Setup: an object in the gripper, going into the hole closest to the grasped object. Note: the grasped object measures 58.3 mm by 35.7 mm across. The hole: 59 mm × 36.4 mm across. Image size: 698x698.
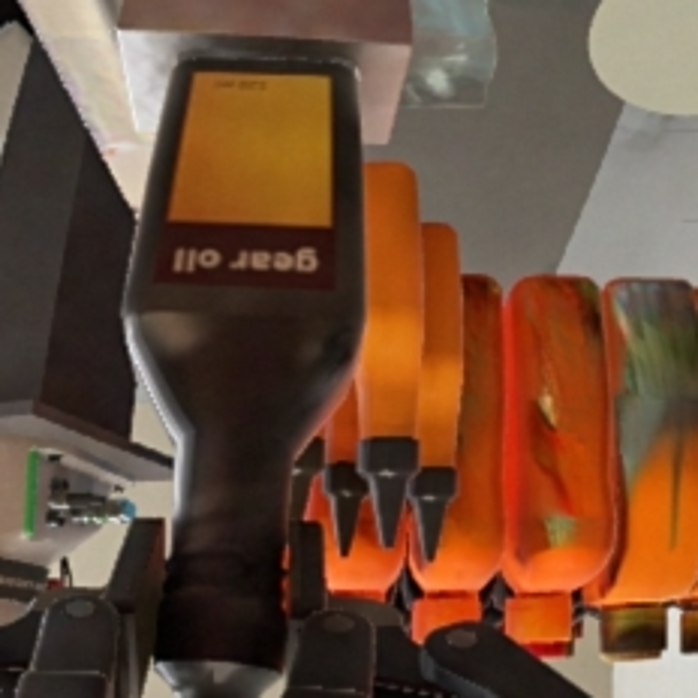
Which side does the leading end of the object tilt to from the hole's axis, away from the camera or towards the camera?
away

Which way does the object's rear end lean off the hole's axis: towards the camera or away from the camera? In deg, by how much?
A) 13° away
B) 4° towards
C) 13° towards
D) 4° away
C
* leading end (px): (263, 97)
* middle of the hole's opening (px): (263, 89)
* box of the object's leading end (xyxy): [172, 54, 356, 139]
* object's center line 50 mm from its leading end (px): (254, 213)
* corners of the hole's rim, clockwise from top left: (166, 47), (363, 58), (350, 129), (175, 119)
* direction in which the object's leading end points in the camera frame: [0.06, -0.82, 0.57]
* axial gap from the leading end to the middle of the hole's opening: 3.5 mm
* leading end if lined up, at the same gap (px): (263, 98)
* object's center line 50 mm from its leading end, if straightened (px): (254, 236)
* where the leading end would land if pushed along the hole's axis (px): (264, 89)
